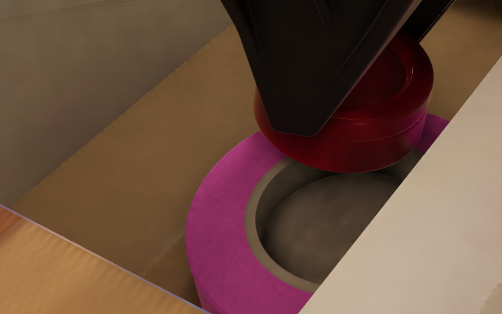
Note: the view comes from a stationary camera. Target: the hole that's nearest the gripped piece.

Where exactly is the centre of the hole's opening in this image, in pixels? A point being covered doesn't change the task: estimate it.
(351, 209)
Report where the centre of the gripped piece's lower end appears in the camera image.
(338, 110)
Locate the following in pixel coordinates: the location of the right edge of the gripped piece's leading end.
(421, 114)
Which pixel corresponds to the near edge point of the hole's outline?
(360, 286)
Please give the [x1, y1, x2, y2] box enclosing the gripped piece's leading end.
[252, 56, 422, 174]
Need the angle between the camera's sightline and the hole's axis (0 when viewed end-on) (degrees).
44°
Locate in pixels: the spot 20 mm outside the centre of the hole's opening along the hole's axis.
(345, 145)
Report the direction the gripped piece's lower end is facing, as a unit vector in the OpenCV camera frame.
[-0.09, 0.73, 0.67]
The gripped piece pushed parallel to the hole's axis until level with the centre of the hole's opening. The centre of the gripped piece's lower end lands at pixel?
(339, 126)
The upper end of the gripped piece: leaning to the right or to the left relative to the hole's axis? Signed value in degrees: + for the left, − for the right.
-12
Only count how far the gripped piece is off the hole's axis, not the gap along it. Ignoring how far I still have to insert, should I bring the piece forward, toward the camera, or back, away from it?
I should bring it forward.
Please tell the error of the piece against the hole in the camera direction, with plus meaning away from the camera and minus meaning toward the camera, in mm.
+30.6 mm
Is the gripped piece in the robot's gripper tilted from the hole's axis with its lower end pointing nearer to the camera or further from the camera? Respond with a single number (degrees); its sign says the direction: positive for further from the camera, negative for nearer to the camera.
+5
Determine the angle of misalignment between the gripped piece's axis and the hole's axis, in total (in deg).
13°
